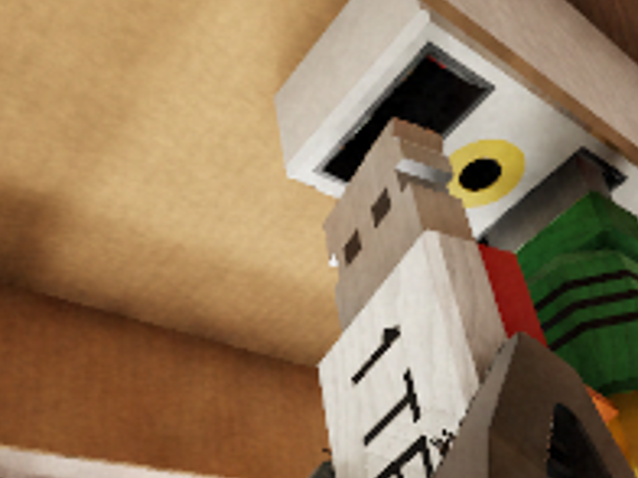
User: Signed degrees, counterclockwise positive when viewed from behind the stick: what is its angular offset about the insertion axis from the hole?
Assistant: +10
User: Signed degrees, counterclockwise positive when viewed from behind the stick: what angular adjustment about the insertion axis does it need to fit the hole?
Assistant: -10
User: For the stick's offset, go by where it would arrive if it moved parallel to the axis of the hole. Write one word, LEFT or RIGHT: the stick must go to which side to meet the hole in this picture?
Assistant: RIGHT
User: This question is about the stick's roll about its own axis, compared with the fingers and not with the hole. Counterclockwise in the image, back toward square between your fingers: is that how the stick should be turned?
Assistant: No
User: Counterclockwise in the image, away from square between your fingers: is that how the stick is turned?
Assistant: Yes
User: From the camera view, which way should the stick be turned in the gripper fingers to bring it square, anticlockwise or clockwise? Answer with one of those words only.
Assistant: clockwise
